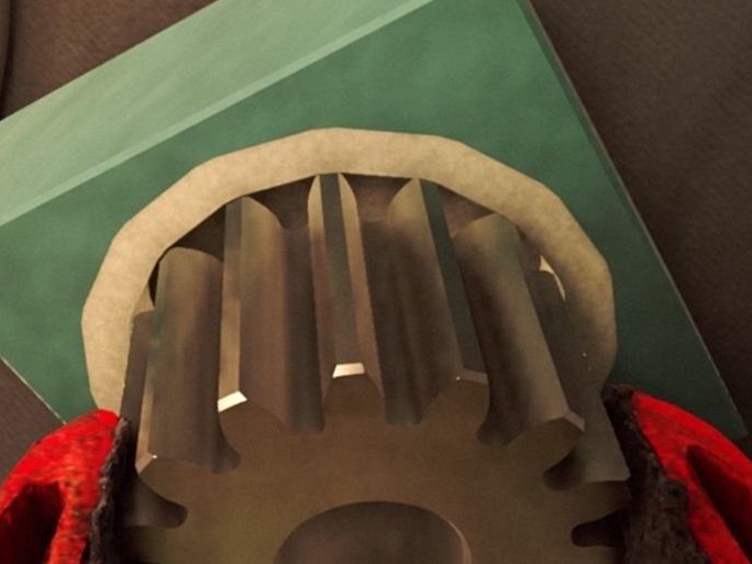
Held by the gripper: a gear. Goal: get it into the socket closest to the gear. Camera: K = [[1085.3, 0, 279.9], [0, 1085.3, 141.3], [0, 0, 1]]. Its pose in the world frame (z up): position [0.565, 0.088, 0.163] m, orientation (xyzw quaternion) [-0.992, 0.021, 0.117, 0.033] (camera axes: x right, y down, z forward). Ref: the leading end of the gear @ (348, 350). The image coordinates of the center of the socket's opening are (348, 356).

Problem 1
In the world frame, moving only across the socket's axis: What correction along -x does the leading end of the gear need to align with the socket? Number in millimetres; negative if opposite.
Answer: 0.4
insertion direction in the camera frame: [0.00, -0.52, 0.85]

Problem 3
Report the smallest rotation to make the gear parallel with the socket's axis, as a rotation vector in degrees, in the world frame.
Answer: [0, -1, -1]
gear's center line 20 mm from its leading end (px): (365, 515)

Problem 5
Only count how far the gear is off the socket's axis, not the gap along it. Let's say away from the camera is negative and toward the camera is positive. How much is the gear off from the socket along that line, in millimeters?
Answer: +5.9 mm

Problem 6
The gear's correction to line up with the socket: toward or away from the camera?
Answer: Away
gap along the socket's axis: 5.5 mm

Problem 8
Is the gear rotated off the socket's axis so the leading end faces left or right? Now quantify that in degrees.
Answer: left, 1°
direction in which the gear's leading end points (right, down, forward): [-0.02, -0.52, 0.86]

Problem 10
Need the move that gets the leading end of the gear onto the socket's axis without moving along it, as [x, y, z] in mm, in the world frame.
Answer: [-0.4, -4.8, -3.4]
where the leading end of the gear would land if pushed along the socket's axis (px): (345, 314)

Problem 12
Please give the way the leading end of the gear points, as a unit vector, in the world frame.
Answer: [-0.19, 0.57, -0.80]
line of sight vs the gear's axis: 42°
